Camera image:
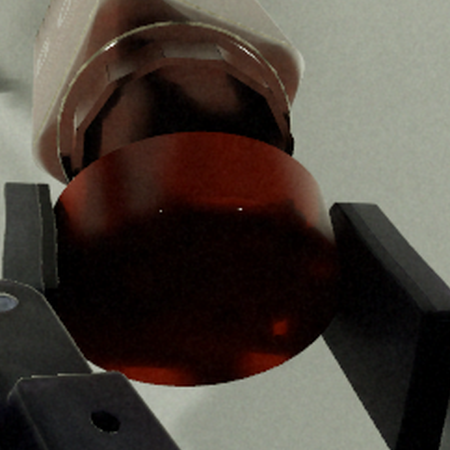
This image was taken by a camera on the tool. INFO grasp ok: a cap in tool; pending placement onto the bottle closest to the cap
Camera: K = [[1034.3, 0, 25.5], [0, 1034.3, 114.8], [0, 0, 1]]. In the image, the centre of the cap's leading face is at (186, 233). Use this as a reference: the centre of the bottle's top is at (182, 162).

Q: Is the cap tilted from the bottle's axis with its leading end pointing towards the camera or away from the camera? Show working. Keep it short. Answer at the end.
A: If it were straight, the cap would be seen about 28° from end-on
It's seen about 48° from end-on
Its back end leans 48 - 28 = 20° away from the camera, so its leading end points towards the camera
Answer: Towards

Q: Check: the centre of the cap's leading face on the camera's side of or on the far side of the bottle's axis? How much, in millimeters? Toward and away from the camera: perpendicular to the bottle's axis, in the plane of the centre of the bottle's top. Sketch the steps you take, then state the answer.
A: Leading end at (186, 233), bottle at (182, 162)
Gap along the axis ≈ 15.2 mm
Pushed straight on, it lands at (174, 193)
Its miss has a component of 27.0 px away from the camera
Scale that way ≈ 5.34 px/mm
Offset = 27.0 / 5.34 = 5.1 mm
Answer: 5.1 mm to the far side

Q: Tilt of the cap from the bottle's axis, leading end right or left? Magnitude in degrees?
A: 6° right
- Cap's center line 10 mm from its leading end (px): (192, 282)
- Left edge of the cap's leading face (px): (53, 260)
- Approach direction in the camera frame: [0.01, -0.34, 0.94]
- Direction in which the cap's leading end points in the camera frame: [0.01, -0.65, 0.76]
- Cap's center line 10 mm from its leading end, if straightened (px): (194, 263)
